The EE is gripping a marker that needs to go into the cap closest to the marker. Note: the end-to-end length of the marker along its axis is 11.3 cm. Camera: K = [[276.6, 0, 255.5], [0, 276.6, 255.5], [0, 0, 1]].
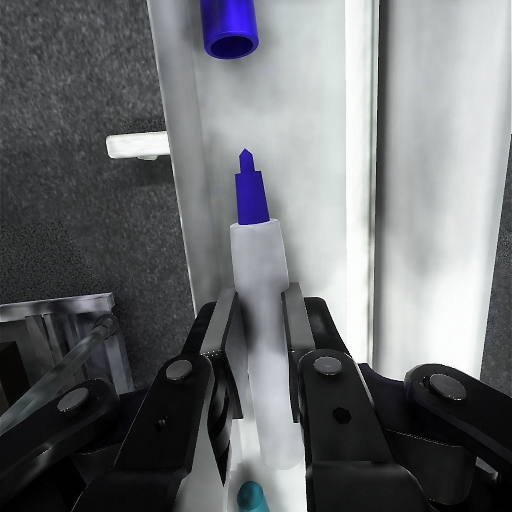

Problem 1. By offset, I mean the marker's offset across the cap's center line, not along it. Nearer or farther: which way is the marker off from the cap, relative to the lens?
Nearer
